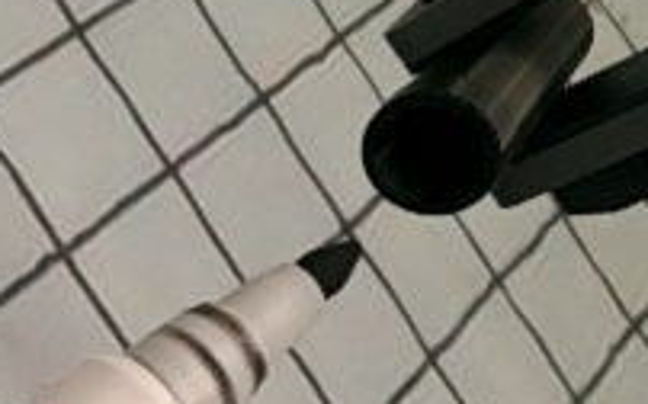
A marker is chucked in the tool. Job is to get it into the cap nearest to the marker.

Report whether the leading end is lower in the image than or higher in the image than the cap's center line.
Higher
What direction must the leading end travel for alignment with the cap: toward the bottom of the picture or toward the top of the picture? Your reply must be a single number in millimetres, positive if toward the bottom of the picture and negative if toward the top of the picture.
4.2
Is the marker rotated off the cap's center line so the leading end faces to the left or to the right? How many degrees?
Right, 19 deg
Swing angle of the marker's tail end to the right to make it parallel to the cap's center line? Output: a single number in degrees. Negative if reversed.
19
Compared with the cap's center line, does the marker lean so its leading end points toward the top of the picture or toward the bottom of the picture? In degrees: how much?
Up, 23 deg
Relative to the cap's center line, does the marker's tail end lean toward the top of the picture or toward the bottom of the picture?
Down
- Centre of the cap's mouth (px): (427, 156)
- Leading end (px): (358, 244)
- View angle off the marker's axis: 61 deg
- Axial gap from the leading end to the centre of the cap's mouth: 31.6 mm
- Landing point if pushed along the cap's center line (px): (458, 132)
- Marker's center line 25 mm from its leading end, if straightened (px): (262, 352)
